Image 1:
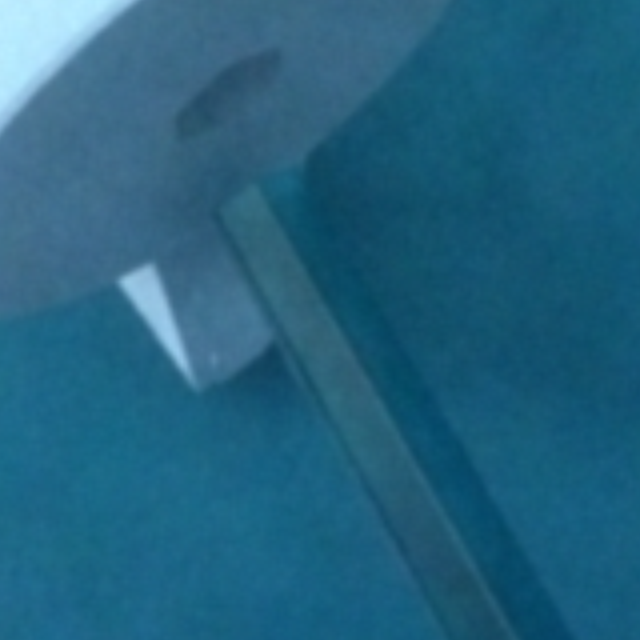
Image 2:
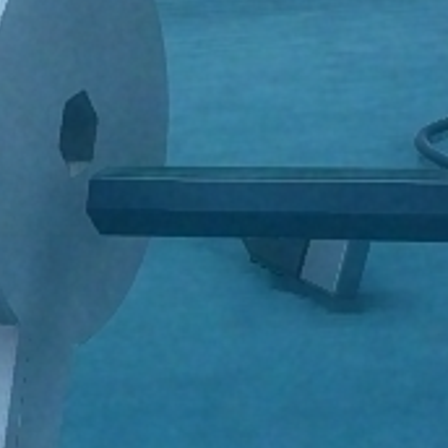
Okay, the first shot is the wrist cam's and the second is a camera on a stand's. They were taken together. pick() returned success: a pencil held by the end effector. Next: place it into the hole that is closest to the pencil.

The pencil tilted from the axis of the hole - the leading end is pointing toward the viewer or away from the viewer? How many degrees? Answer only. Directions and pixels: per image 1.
3° away
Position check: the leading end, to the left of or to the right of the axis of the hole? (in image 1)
left
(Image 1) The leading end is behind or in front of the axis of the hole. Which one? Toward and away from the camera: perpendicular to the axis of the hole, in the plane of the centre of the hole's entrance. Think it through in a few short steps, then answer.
Image 1: leading end at (255, 196), hole at (229, 94)
Image 2: leading end at (103, 200), hole at (78, 133)
Let g be the gap along the axis, d the offset away from image 1's camera, and s the offset to the right in image 1
s ≈ -3.1 mm
In image 1 it looks 7.4 mm out along the axis: 0.95 g + 0.32 d = 7.4
In image 2 it looks 7.8 mm across the axis (down is positive): 1.0 d - 0.04 s = 7.8
Solving: g = 5.2 mm, d = 7.7 mm
=> behind
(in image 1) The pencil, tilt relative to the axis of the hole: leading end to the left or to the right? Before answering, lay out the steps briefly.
Leading end at (255, 196)
30 mm back along its center line: (456, 550)
If it were straight, that would be at (502, 519)
The difference has a component of 55.0 px to the left
At about 14.35 px/mm, that's 55.0 / 14.35 = 3.8 mm
Its tail end leans asin(3.8 / 30) = 7° that way, so its leading end points to the right
=> right
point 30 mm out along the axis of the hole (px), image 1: (482, 420)
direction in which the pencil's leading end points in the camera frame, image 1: [-0.50, -0.75, 0.44]
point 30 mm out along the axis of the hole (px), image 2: (310, 148)
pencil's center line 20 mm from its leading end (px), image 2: (248, 202)
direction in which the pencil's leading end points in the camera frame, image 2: [-0.83, 0.00, 0.56]
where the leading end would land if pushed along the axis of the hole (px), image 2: (63, 197)
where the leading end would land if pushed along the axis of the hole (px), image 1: (215, 145)
